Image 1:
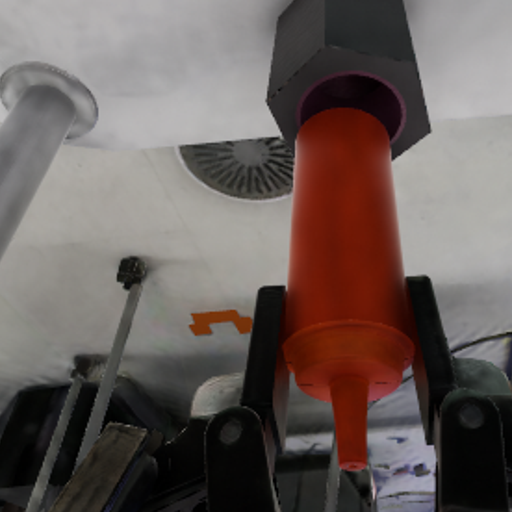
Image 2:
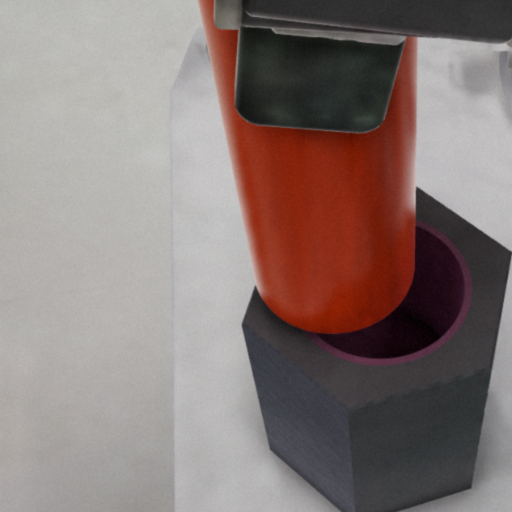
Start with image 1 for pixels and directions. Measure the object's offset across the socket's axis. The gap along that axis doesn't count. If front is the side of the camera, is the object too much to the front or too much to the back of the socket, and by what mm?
Too much to the back, 10 mm.

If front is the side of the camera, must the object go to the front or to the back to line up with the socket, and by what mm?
To the front, 10 mm.

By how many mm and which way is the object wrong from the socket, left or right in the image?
3 mm left

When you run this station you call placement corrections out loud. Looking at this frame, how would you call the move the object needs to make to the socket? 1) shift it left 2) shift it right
2
